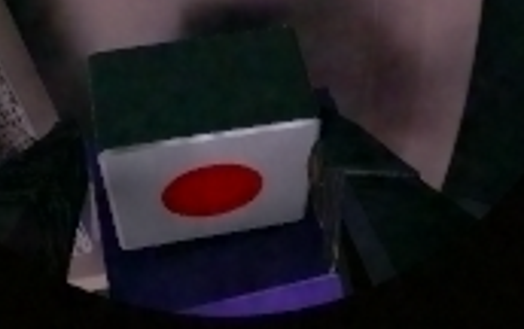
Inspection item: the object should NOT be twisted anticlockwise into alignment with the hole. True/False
False
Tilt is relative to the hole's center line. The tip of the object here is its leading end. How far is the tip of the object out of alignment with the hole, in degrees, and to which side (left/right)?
3.9 degrees, left
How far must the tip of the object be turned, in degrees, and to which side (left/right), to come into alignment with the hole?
3.9 degrees, right
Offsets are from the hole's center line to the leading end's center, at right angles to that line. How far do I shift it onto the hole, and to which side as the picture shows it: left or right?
5.0 mm to the right
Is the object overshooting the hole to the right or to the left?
left
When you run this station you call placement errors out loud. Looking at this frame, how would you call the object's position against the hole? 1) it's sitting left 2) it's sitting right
1
